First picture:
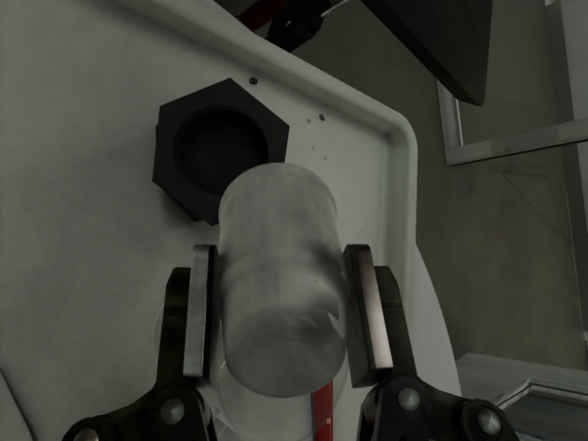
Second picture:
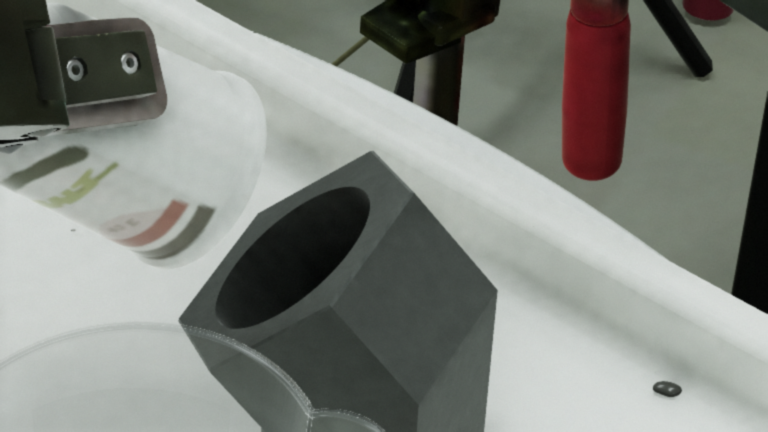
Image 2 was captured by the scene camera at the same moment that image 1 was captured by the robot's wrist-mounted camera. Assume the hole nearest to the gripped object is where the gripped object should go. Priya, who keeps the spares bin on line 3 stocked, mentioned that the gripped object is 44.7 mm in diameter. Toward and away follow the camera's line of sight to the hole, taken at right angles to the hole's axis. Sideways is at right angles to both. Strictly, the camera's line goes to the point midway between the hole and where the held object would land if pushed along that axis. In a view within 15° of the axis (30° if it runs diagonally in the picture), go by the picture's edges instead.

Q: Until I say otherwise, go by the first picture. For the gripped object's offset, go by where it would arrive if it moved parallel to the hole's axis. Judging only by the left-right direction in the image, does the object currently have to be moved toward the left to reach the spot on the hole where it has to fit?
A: Yes

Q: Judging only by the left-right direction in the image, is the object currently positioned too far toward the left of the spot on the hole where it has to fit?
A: No

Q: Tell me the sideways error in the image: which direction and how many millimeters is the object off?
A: Right, 27.0 mm

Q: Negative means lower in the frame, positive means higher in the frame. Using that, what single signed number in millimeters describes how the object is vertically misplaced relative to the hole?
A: -24.0 mm

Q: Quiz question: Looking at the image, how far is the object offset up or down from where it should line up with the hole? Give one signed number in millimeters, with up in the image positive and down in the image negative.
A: -24.0 mm

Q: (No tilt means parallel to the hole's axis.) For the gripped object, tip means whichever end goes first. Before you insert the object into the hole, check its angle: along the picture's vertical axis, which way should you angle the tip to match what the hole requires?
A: Down
